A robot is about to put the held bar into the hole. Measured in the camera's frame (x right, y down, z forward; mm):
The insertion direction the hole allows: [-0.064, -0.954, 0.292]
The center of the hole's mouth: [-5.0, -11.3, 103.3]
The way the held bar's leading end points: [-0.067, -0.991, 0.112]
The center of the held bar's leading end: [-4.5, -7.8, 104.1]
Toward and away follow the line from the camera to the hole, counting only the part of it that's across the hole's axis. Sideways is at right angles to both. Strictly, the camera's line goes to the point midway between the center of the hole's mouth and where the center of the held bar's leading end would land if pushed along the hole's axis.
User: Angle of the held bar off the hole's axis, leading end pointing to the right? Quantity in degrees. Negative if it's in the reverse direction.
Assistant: 0
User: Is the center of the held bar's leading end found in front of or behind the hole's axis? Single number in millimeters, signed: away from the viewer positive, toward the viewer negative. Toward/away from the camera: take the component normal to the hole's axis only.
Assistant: 1.8
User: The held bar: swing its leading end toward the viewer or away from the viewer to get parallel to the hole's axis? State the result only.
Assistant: Away
